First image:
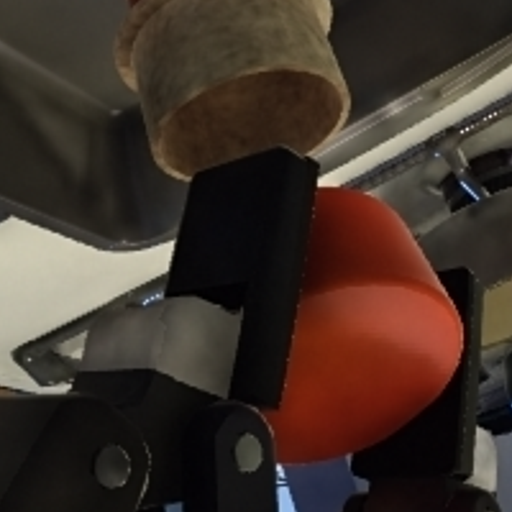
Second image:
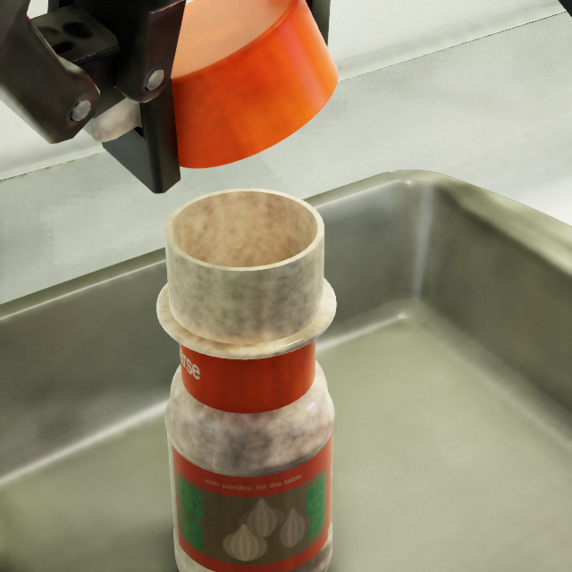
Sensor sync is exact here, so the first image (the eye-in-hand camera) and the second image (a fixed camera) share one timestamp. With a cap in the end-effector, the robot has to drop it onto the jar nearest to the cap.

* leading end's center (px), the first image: [294, 287]
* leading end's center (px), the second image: [251, 111]
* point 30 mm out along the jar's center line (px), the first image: [296, 275]
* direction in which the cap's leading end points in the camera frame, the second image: [0.41, 0.75, 0.52]
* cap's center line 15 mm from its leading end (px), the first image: [320, 349]
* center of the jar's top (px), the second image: [244, 226]
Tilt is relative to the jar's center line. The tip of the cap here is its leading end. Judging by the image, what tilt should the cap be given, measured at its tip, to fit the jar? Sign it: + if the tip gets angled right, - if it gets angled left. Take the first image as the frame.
4°
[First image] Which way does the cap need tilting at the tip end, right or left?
Right
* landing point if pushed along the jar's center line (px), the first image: [249, 138]
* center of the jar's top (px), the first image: [252, 130]
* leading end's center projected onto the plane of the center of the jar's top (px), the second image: [254, 227]
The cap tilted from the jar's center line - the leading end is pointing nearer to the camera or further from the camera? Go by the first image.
further
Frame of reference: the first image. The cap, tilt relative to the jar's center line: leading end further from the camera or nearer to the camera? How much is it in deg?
24° further
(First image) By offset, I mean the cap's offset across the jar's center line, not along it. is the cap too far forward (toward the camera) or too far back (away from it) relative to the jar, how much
too far back, 2.2 mm
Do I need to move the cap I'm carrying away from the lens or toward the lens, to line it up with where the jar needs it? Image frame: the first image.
I need to move it toward the lens.
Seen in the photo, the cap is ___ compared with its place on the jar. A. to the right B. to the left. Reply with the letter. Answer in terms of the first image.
B
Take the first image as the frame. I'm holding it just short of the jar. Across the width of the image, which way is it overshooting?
To the left.
